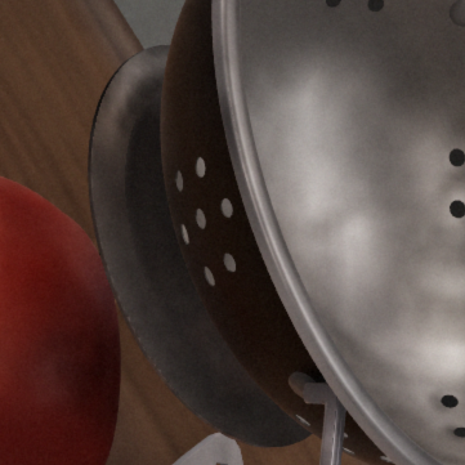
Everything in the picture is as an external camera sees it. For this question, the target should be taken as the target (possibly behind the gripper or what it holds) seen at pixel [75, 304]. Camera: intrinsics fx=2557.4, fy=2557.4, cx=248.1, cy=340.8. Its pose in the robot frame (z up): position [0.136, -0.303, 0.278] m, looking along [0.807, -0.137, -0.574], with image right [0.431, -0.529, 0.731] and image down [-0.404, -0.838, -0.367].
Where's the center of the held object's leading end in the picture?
x=224, y=245
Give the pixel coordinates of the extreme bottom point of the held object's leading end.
x=303, y=437
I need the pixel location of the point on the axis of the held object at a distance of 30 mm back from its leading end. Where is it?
x=396, y=183
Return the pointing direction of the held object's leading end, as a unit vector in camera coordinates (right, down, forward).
[-0.79, 0.26, 0.55]
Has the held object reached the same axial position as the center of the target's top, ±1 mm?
No
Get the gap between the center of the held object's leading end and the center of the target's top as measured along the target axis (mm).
29.0 mm
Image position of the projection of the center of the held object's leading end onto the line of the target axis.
x=215, y=228
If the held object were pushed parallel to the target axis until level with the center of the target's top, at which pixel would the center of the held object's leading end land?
x=83, y=320
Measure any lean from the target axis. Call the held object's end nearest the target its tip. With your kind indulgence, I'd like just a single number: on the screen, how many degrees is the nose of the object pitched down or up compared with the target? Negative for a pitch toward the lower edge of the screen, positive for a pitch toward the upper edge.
+7°
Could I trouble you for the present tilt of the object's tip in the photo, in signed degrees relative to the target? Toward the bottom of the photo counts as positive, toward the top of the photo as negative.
-7°
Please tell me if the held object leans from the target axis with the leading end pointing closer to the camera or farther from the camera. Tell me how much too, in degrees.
Closer, 1°
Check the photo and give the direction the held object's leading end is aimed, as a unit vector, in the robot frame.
[0.00, 0.12, -0.99]
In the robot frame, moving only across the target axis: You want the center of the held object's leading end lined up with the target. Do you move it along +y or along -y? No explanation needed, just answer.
+y
